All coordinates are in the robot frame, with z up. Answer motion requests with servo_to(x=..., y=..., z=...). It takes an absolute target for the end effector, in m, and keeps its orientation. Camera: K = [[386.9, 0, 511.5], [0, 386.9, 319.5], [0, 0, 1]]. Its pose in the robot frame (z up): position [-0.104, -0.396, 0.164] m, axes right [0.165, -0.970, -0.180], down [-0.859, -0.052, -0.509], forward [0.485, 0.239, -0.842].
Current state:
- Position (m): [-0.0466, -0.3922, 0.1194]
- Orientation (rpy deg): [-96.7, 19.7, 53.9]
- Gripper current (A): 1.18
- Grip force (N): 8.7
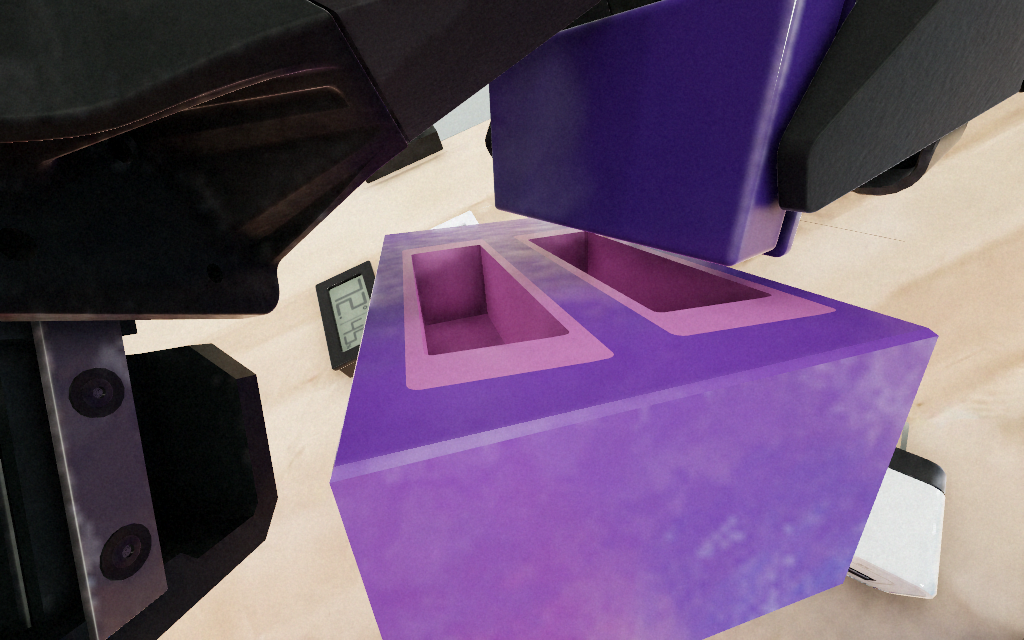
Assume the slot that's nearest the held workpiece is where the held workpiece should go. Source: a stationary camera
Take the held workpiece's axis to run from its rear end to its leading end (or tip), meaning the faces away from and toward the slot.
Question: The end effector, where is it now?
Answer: [-0.0466, -0.3922, 0.1194]

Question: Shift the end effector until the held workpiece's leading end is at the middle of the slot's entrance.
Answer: servo_to(x=-0.0479, y=-0.3933, z=0.1126)
